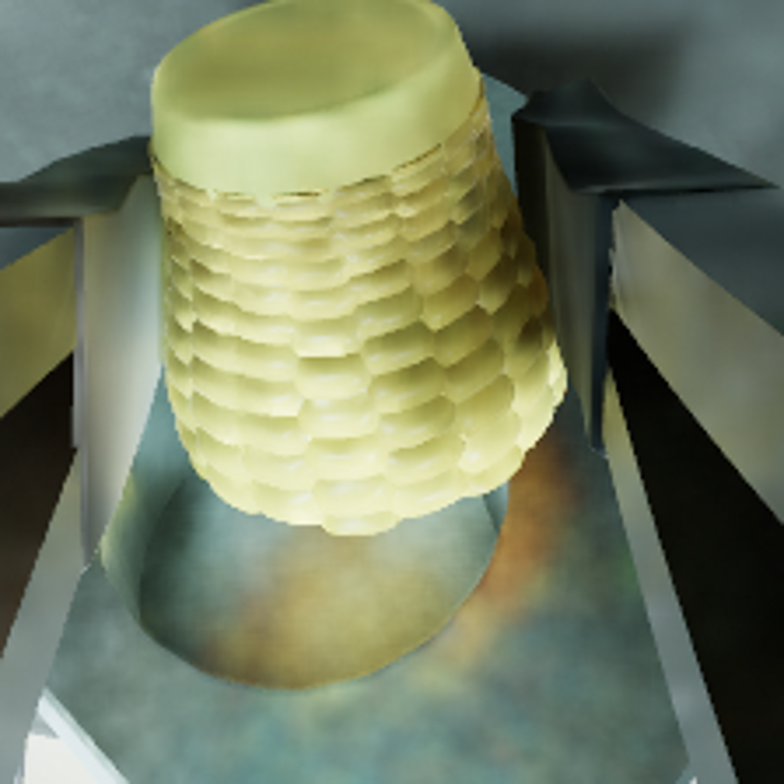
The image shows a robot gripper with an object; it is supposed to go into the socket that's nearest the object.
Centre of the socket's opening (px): [303, 468]
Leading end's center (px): [373, 383]
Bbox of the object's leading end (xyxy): [183, 267, 564, 542]
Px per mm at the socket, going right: 10.1
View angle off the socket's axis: 29 deg
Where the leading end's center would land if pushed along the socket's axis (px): [376, 416]

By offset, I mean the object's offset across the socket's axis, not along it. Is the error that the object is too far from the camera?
Yes

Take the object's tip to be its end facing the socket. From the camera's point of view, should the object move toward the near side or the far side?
Toward the near side.

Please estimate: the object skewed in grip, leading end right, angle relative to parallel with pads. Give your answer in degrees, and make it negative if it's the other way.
7

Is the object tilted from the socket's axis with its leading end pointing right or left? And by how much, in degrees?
Right, 5 deg

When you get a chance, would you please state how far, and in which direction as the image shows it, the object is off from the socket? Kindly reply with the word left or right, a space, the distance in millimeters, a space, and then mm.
right 7.9 mm

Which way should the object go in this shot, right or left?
It should go left.

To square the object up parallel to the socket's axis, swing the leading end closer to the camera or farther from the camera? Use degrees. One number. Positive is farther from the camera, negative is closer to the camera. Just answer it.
17

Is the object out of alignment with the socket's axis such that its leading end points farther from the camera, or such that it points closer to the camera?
Closer
